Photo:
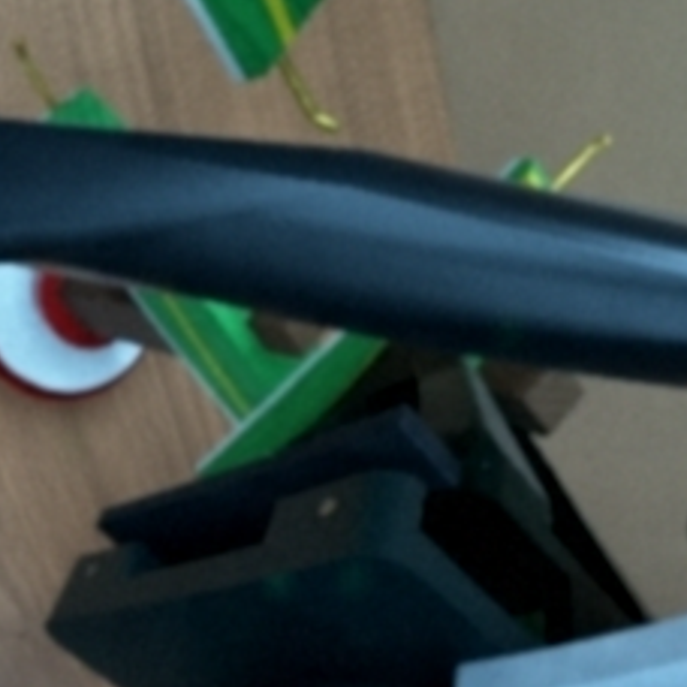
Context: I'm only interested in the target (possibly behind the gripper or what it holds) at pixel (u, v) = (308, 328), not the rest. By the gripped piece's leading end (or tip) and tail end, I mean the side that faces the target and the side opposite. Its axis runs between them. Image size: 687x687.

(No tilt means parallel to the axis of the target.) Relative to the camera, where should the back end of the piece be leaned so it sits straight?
Away from the camera
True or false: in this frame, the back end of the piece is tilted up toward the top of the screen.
False
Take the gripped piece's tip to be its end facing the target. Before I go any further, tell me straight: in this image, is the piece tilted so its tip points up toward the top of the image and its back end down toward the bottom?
Yes
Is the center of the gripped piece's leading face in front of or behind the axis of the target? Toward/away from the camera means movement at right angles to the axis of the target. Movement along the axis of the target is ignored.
behind
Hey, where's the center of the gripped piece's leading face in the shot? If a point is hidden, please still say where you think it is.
(394, 339)
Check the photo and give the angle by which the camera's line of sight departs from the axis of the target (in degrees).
40.5
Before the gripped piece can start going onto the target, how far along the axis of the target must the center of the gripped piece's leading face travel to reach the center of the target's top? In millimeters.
34.5 mm
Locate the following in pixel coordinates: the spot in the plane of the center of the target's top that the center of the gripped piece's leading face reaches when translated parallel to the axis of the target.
(313, 329)
